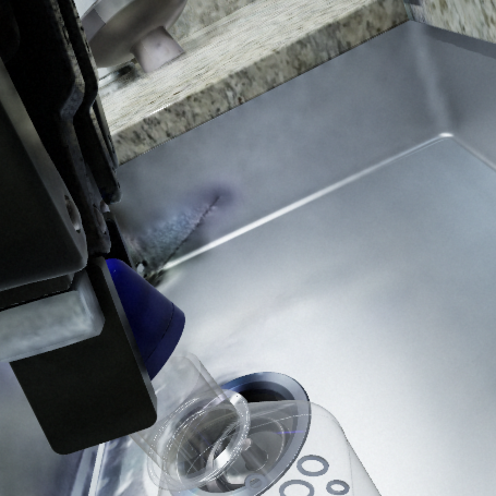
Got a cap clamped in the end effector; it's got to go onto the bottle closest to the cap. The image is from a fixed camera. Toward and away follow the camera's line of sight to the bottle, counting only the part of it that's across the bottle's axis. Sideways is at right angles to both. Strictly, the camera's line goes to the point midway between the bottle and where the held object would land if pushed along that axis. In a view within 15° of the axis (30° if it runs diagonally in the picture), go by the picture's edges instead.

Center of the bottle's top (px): (157, 387)
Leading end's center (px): (139, 360)
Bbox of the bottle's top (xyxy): [113, 351, 200, 429]
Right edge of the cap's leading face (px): (182, 311)
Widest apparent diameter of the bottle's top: 104 px
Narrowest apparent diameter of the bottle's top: 53 px
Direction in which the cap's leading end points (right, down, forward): [0.62, 0.65, 0.43]
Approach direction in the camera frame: [0.41, 0.75, 0.52]
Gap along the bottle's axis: 10.7 mm
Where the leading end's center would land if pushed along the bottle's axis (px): (163, 388)

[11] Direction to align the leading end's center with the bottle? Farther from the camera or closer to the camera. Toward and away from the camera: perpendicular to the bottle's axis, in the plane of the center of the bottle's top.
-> Farther

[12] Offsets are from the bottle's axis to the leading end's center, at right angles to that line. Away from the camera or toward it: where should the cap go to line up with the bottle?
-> Away from it

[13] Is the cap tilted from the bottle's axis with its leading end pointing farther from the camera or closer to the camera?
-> Closer

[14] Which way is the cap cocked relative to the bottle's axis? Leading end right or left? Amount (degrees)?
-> 11° right

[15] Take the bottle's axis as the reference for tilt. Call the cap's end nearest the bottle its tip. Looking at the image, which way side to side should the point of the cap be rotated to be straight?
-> Left
